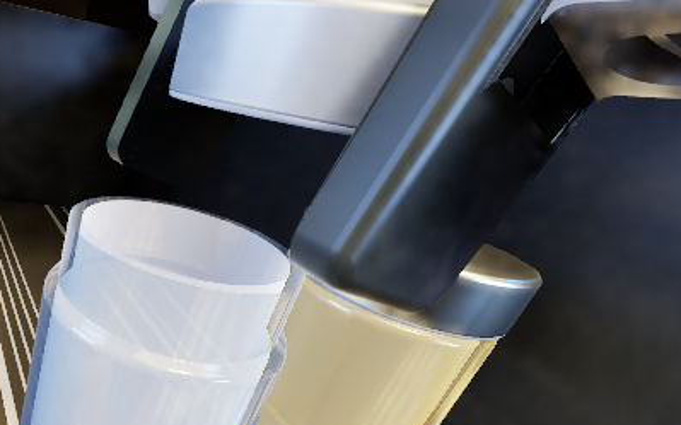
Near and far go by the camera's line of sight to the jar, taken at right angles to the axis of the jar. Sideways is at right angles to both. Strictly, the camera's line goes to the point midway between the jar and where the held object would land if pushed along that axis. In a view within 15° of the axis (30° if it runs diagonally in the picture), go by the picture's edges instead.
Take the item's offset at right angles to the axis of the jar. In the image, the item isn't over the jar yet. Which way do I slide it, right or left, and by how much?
Left, 12.7 mm
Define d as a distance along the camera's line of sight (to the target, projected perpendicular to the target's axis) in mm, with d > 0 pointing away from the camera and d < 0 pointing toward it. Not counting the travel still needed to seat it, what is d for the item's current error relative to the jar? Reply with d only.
7.2
